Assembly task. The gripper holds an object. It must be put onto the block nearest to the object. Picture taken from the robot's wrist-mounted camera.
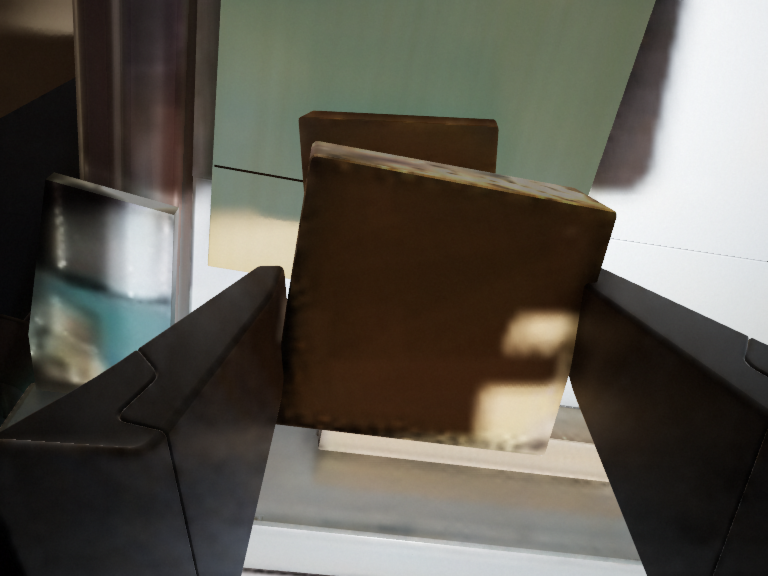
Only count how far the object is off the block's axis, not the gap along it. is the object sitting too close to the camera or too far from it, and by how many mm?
too close to the camera, 5.9 mm

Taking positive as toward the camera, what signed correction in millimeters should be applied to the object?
-5.9 mm

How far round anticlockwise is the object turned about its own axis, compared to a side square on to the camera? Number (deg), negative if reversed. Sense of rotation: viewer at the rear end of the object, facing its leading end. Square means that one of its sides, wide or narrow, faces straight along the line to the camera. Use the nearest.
-19

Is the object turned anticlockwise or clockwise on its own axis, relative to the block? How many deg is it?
clockwise, 12°

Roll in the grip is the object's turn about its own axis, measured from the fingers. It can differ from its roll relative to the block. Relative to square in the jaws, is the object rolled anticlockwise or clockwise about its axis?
clockwise
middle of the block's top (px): (399,211)
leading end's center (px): (422,286)
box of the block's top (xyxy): [296, 113, 501, 298]
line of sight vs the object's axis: 29°
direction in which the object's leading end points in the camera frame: [-0.01, -0.48, 0.88]
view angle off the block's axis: 23°

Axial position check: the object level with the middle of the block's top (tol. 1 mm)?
no
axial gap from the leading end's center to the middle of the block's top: 49.4 mm
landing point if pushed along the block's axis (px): (405,187)
